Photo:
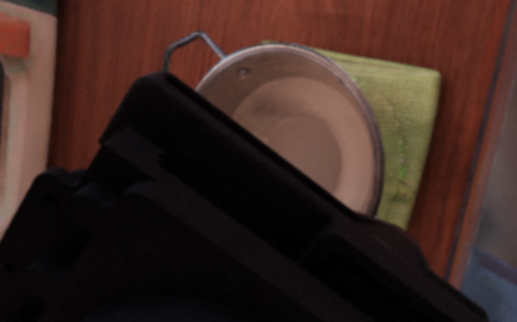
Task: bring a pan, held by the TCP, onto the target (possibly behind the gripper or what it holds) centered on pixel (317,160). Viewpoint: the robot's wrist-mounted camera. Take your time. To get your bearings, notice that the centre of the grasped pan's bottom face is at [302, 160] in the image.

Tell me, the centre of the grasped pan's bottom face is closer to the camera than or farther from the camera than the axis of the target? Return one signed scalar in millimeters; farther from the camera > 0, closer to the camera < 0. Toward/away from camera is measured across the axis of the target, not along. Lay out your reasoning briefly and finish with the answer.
Leading end at [302, 160], target at [317, 160]
Gap along the axis ≈ 30.0 mm
Pushed straight on, it lands at [329, 158]
Its miss has a component of 11.7 px closer to the camera
Scale that way ≈ 1.73 px/mm
Offset = 11.7 / 1.73 = 6.8 mm
Answer: -6.8
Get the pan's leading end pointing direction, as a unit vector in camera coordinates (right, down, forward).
[0.42, -0.09, 0.90]
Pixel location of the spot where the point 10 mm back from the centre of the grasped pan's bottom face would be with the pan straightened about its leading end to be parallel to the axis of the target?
[291, 161]
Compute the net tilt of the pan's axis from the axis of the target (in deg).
1
